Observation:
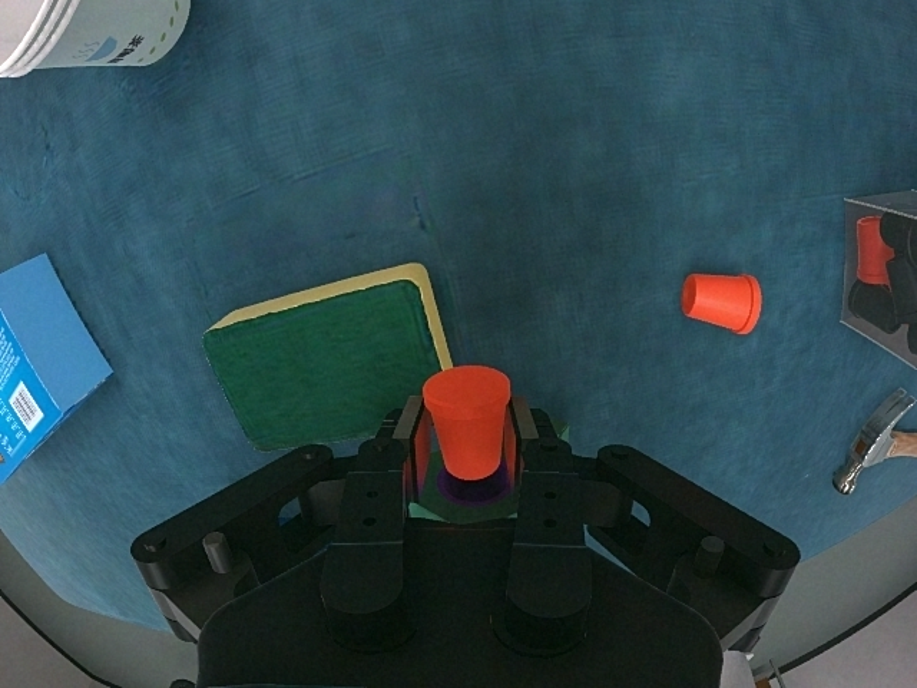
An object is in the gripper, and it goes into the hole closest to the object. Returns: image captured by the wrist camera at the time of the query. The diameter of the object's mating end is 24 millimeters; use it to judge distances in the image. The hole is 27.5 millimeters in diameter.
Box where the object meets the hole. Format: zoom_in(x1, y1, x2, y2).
zoom_in(340, 380, 590, 630)
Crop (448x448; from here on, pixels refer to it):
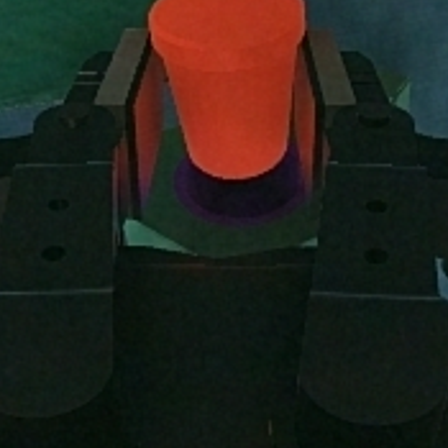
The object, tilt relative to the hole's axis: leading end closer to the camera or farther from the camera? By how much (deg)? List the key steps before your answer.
If it were straight, the object would be seen about 50° from end-on
It's seen about 52° from end-on
Its tail end leans 52 - 50 = 2° farther from the camera, so its leading end points closer to the camera
=> Closer, 2°
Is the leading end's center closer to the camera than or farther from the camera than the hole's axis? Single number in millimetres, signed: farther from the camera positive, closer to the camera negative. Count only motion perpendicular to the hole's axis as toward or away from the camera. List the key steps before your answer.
Leading end at (238, 149), hole at (243, 176)
Gap along the axis ≈ 17.9 mm
Pushed straight in, it lands at (243, 209)
Its miss has a component of 33.0 px closer to the camera
Scale that way ≈ 2.96 px/mm
Offset = 33.0 / 2.96 = 11.1 mm
=> -11.1
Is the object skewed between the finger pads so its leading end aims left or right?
Right
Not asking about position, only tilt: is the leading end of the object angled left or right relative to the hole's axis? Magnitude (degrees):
0°
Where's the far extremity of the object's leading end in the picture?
(235, 120)
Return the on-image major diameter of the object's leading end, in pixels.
98 px
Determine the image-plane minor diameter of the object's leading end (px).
60 px
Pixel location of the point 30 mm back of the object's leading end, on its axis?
(227, 25)
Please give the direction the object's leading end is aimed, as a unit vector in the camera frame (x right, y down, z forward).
[0.08, 0.92, 0.38]
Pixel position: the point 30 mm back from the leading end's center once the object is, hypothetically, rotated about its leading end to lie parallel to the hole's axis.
(227, 27)
